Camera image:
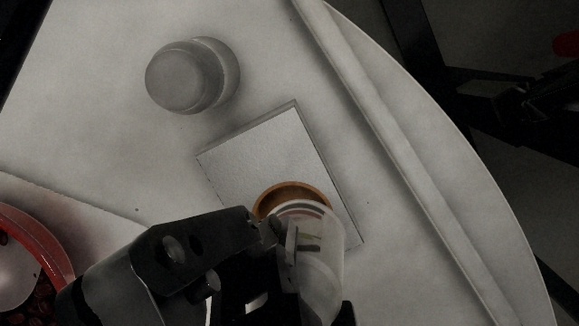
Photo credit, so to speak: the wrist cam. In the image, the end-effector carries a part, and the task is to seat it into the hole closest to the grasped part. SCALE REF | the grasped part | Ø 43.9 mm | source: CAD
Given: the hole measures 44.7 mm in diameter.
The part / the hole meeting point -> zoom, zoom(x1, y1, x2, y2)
zoom(250, 130, 410, 290)
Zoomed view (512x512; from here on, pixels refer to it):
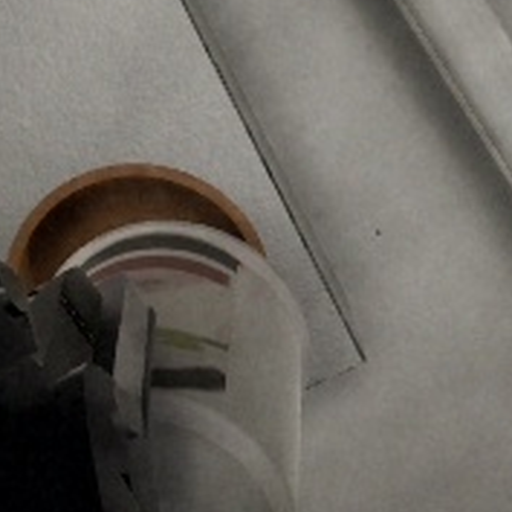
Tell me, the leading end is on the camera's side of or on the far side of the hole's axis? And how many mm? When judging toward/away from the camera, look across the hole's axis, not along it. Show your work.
Leading end at (171, 346), hole at (136, 292)
Gap along the axis ≈ 35.0 mm
Pushed straight in, it lands at (170, 266)
Its miss has a component of 26.5 px towards the camera
Scale that way ≈ 5.12 px/mm
Offset = 26.5 / 5.12 = 5.2 mm
So: 5.2 mm to the camera's side
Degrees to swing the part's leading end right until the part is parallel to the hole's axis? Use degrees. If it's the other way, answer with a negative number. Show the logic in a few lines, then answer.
Leading end at (171, 346)
30 mm back along its center line: (154, 445)
If it were straight, that would be at (171, 437)
The difference has a component of 17.0 px left
At about 7.2 px/mm, that's 17.0 / 7.2 = 2.4 mm
Its tail end leans asin(2.4 / 30) = 5° that way, so its leading end points right
So: -5
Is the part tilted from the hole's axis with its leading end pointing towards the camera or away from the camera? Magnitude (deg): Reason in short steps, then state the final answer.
If it were straight, the part would be seen about 24° from end-on
It's seen about 27° from end-on
Its tail end leans 27 - 24 = 3° away from the camera, so its leading end points towards the camera
So: 3° towards
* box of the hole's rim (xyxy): [16, 176, 257, 403]
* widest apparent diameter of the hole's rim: 243 px
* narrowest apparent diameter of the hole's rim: 227 px
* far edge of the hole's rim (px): (134, 403)
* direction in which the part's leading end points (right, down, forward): [0.11, -0.29, 0.95]
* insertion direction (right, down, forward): [0.03, -0.25, 0.97]
